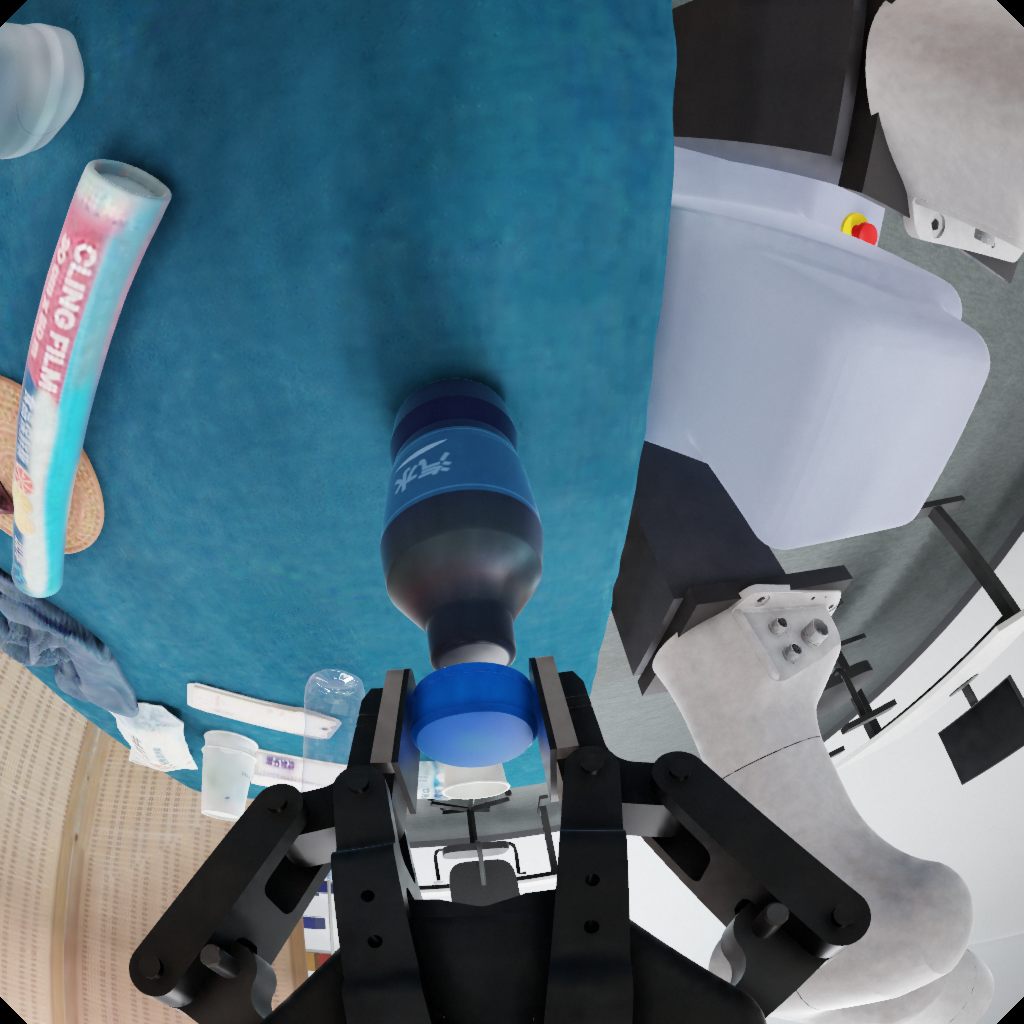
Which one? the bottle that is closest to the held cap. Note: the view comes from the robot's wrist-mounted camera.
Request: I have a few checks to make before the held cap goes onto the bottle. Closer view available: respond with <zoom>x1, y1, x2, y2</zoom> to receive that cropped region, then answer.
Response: <zoom>330, 570, 580, 820</zoom>
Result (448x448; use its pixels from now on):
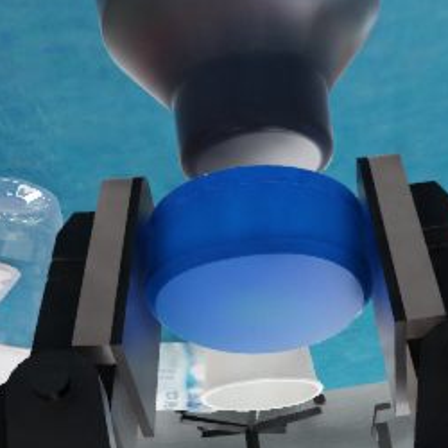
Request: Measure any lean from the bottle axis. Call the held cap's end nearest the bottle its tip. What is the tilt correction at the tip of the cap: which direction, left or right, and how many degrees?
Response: Left, 1.9°
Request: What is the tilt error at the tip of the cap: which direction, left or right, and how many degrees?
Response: Right, 1.9°
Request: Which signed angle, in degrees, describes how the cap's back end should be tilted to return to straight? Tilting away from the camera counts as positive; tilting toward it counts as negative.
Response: +11.1°
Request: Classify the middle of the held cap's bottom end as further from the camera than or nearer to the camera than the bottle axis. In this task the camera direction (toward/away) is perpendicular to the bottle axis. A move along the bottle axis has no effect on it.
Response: Nearer
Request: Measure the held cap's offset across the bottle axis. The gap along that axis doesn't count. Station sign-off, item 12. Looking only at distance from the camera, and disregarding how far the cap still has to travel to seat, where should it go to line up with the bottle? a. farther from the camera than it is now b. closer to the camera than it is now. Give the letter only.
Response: a
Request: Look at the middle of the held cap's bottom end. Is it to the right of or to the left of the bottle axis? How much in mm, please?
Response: 1 mm left
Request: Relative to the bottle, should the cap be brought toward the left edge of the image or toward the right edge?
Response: It should be brought toward the right edge.
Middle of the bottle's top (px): (257, 166)
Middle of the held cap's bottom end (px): (256, 229)
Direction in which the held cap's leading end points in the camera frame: [-0.11, -0.52, 0.85]
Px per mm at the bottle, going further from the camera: 2.8
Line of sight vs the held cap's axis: 53.3 degrees
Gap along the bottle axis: 17 mm
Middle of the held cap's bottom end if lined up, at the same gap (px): (268, 250)
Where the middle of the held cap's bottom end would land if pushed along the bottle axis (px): (246, 142)
